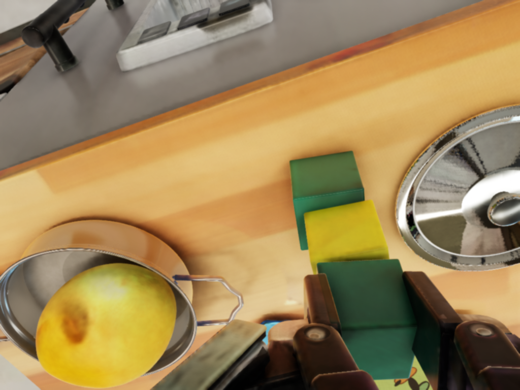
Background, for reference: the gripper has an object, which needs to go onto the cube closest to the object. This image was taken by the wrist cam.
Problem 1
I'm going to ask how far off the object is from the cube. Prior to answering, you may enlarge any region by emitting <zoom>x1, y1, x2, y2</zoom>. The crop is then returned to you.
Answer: <zoom>240, 170, 460, 390</zoom>
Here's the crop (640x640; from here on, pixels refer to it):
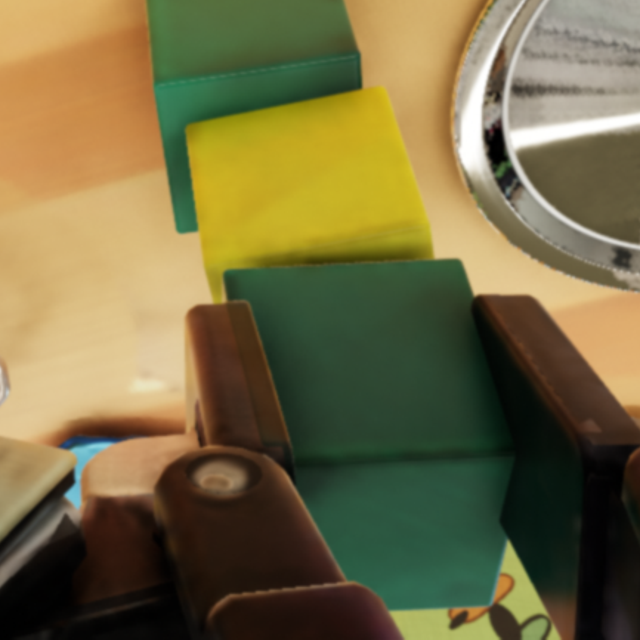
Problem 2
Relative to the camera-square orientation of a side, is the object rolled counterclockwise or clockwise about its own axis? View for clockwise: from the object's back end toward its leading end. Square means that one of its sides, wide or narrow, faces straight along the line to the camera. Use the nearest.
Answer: clockwise
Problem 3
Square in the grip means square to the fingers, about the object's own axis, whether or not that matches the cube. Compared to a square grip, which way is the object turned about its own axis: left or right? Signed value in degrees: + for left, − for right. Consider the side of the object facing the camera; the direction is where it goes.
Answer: 1
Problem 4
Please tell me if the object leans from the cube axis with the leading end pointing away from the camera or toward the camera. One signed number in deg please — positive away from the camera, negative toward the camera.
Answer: 0
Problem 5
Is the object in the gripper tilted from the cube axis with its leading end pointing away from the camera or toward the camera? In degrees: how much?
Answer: 0°
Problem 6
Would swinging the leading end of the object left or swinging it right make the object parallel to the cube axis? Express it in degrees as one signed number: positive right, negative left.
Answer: 1
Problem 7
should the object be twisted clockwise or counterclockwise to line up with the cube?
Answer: counterclockwise
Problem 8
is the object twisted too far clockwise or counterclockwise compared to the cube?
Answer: clockwise
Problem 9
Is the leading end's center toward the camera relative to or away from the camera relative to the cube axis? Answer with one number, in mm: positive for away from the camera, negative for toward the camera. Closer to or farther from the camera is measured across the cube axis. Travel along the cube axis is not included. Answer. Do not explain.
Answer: -2.7
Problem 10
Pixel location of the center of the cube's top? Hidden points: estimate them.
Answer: (332, 328)
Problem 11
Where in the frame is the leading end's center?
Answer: (333, 342)
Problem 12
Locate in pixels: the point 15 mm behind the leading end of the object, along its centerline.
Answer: (355, 437)
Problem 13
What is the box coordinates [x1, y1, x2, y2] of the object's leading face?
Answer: [217, 254, 462, 421]
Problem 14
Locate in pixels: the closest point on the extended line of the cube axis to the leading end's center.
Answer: (338, 355)
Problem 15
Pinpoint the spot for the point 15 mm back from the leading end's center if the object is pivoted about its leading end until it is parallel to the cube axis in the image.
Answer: (354, 437)
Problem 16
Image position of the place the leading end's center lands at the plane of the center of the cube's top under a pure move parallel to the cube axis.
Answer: (327, 315)
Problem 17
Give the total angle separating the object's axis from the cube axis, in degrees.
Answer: 1°
